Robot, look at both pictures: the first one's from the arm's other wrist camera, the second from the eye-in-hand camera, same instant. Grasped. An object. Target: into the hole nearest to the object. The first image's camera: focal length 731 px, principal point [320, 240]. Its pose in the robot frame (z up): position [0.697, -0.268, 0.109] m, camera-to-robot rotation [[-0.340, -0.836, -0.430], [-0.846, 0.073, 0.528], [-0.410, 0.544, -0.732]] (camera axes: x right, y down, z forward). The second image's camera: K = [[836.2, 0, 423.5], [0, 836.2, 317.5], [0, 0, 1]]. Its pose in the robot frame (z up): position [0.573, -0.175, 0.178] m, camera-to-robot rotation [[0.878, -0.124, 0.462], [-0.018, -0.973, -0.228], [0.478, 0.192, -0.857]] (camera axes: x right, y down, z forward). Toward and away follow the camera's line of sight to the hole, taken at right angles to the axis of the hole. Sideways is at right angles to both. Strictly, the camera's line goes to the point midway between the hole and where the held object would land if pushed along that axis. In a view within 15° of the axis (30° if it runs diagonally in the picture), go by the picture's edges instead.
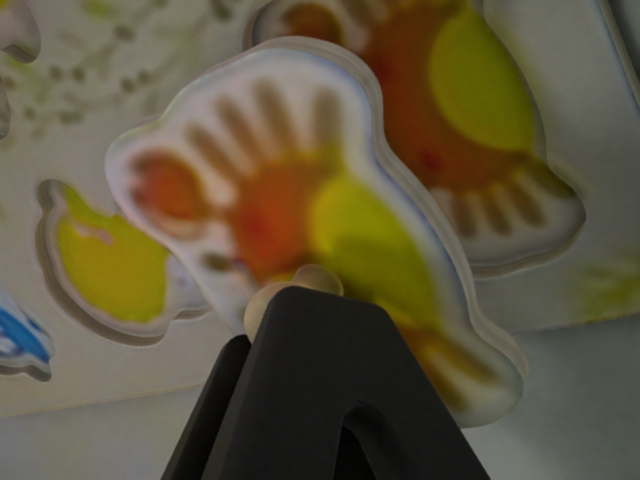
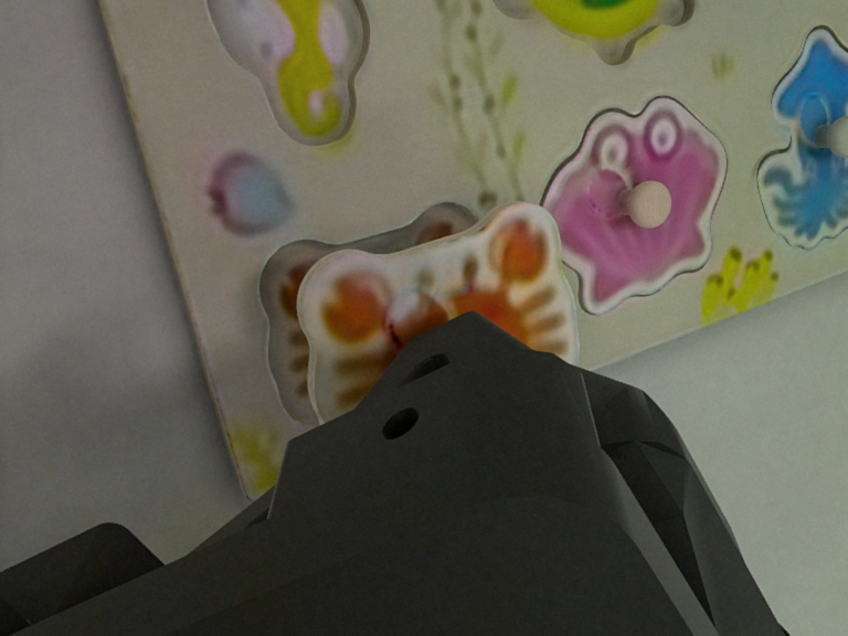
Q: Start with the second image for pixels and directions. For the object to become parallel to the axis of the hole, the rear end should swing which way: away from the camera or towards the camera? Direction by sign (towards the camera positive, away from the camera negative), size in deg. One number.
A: -1
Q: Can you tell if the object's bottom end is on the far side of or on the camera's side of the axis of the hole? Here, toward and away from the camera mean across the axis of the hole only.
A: camera's side
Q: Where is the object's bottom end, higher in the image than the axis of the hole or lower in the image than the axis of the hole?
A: higher
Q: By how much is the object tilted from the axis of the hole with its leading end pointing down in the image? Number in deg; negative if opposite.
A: -1
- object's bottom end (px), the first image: [315, 264]
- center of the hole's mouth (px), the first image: [405, 134]
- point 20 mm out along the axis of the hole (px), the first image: [360, 196]
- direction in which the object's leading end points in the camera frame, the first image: [0.39, -0.57, 0.73]
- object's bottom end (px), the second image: [443, 331]
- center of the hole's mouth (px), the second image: [387, 313]
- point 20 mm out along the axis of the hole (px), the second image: [428, 331]
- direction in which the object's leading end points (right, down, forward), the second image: [-0.45, -0.21, 0.87]
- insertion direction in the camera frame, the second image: [-0.48, -0.19, 0.86]
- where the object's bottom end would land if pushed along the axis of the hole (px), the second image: [373, 302]
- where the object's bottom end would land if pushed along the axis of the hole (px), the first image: [395, 155]
